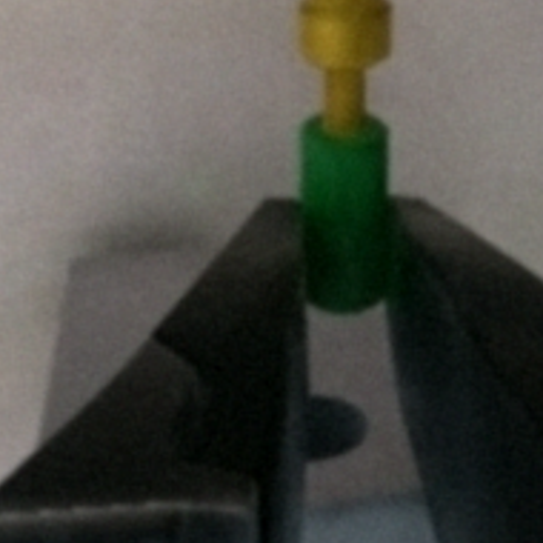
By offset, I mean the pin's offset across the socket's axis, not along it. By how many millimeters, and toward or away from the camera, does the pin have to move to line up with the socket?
3.5 mm away from the camera.
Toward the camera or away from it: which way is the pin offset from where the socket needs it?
Toward
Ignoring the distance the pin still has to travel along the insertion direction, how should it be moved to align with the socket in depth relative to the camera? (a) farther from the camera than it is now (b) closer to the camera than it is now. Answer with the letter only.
a
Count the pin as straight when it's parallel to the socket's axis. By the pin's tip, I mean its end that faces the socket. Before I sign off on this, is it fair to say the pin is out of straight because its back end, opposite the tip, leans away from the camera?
No
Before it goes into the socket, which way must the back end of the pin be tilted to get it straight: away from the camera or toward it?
The back end must be tilted 12° away from the camera.
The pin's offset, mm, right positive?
4.0 mm
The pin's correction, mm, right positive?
-4.0 mm
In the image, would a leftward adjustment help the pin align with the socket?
Yes
